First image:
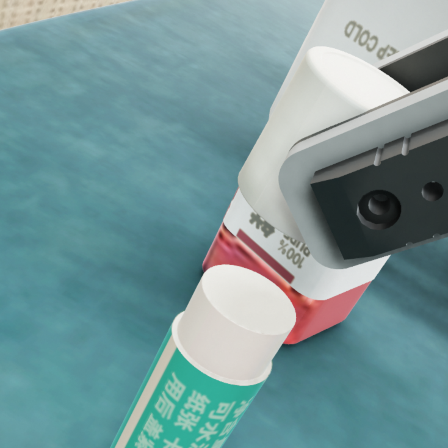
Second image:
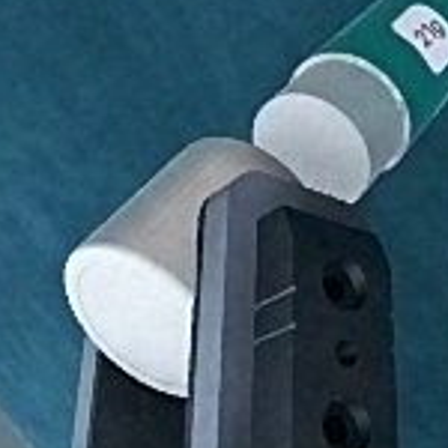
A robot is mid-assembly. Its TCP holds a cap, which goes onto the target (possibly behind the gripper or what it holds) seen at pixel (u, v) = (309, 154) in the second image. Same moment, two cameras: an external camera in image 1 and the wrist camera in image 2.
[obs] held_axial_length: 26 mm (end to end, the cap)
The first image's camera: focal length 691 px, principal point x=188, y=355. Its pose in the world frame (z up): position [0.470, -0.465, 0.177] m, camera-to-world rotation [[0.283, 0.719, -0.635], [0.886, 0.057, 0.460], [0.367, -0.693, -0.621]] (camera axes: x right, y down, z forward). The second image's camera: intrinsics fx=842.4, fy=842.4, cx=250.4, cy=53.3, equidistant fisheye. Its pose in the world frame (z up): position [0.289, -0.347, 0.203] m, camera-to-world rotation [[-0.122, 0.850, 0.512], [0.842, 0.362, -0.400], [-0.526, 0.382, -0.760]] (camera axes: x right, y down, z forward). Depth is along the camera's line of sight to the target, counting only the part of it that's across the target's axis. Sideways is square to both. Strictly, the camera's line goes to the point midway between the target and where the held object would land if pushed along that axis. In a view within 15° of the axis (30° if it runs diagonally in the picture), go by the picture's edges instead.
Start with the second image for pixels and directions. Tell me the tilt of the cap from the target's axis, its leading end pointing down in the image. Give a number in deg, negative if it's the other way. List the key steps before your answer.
Leading end at x=245, y=211
20 mm back along its center line: x=167, y=298
If it were straight, that would be at x=162, y=290
The difference has a component of 8.4 px down in the image
At about 7.79 px/mm, that's 8.4 / 7.79 = 1.1 mm
Its rear end leans asin(1.1 / 20) = 3° that way, so its leading end points up in the image
=> -3
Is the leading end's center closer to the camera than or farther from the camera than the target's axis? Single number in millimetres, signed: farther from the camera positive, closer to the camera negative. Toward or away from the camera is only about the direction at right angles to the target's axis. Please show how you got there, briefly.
The second image: leading end at x=245, y=211, target at x=309, y=154
The first image: leading end at x=294, y=206, target at x=250, y=297
Let g be the gap along the axis, d the offset away from the second image's camera, and s the offset downward in the second image
s ≈ -0.6 mm
In the second image it looks 12.2 mm out along the axis: 0.67 g + 0.74 d = 12.2
In the first image it looks 19.6 mm out along the axis: 0.85 g - 0.51 d + 0.11 s = 19.6
Solving: g = 21.4 mm, d = -2.9 mm
=> -2.9
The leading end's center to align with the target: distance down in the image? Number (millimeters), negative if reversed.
+0.6
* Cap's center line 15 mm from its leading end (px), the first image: x=337, y=140
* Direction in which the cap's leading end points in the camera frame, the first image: [-0.41, 0.65, 0.63]
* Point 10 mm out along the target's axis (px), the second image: x=278, y=184
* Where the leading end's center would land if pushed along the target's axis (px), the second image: x=315, y=142
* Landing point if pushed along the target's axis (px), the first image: x=248, y=289
